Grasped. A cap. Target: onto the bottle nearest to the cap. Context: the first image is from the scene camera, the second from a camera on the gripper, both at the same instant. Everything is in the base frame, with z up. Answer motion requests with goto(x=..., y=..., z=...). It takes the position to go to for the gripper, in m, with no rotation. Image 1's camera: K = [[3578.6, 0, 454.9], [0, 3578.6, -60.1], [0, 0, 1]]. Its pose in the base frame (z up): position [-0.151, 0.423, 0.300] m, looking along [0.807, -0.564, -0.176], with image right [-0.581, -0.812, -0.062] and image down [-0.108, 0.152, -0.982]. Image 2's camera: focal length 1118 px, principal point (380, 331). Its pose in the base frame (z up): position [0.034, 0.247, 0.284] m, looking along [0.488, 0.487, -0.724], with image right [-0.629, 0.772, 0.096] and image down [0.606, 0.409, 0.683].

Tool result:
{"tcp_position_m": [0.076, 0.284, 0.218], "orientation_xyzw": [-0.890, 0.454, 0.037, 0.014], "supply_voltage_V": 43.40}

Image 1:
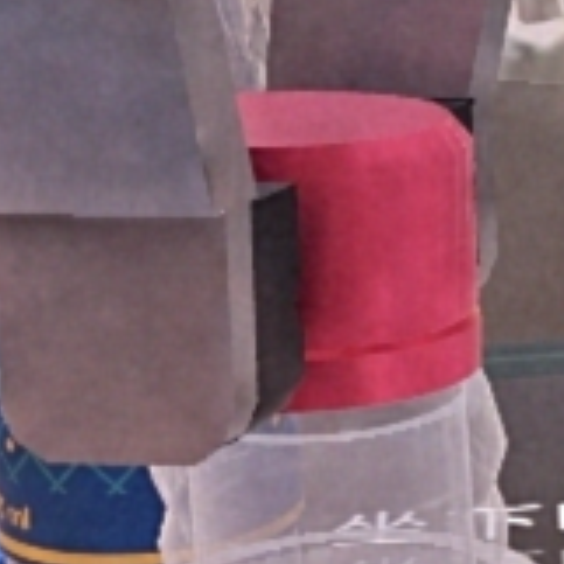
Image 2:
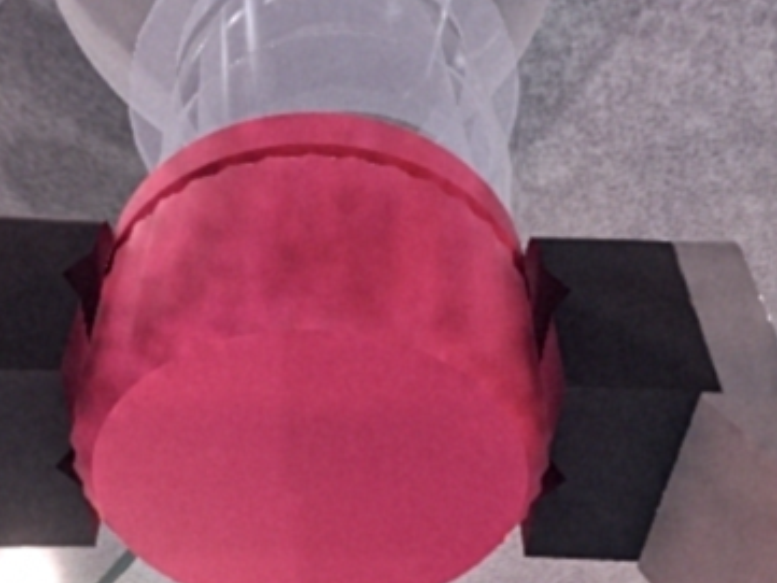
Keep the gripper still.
goto(x=0.076, y=0.284, z=0.218)
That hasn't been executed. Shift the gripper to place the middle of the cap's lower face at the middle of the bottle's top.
goto(x=0.072, y=0.283, z=0.217)
